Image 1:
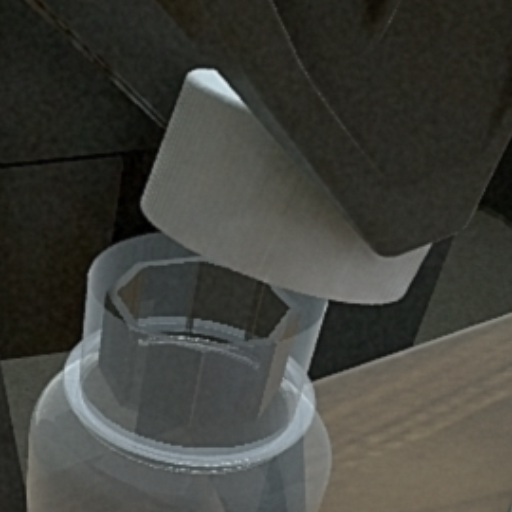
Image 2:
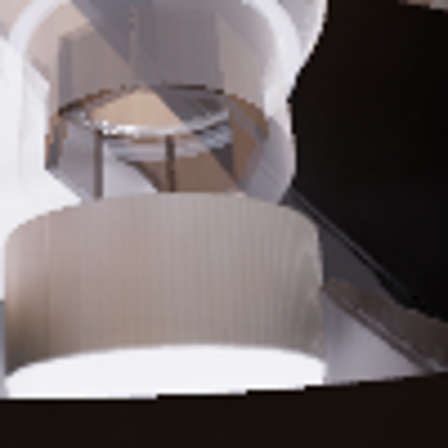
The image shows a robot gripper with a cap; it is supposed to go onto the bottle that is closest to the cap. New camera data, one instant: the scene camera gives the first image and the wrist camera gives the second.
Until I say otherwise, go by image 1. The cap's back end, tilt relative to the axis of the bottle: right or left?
Right

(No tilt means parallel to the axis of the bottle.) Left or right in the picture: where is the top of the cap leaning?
Right

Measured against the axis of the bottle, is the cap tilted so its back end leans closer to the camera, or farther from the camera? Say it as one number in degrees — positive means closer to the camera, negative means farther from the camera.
-11.2

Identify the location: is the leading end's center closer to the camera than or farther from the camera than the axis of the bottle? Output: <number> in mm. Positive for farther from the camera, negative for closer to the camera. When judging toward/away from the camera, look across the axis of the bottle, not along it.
+7.1

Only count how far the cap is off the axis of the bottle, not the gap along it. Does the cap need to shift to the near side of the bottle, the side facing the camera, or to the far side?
near
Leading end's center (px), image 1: (269, 242)
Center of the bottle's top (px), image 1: (202, 300)
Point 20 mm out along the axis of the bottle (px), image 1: (228, 160)
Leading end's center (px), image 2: (160, 247)
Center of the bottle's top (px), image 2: (155, 155)
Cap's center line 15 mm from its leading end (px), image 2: (165, 366)
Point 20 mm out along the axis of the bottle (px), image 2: (160, 296)
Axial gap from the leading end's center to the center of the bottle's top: 6.4 mm
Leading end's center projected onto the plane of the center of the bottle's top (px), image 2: (158, 206)
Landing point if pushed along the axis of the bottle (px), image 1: (259, 283)
